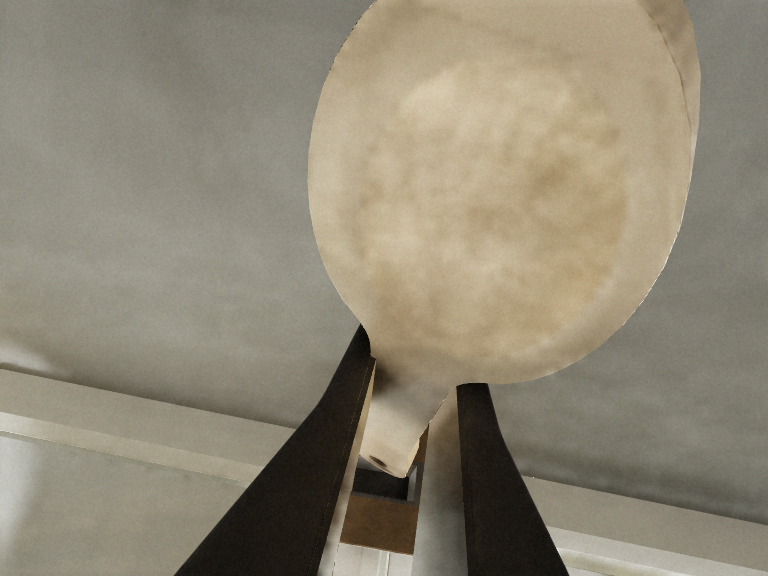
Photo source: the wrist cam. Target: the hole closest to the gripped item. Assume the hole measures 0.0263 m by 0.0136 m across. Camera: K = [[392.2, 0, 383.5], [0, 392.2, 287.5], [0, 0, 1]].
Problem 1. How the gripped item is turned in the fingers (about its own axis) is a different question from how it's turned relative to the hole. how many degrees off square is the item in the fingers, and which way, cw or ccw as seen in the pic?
19.6° cw
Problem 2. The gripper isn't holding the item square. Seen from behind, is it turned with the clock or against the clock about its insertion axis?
It's turned with the clock.
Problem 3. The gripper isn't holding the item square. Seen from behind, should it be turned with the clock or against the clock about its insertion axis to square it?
It should be turned against the clock.
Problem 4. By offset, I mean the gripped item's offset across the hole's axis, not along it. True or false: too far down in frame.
False
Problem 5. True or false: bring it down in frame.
True
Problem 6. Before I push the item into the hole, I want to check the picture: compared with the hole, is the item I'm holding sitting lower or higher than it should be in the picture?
higher
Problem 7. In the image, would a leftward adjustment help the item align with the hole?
No
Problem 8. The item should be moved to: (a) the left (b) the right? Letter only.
b
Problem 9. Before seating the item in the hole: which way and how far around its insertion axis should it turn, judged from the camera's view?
counterclockwise 20.5°
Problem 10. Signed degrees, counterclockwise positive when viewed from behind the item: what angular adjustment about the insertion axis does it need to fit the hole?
+20.5
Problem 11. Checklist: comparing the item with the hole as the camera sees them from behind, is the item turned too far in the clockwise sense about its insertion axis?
Yes
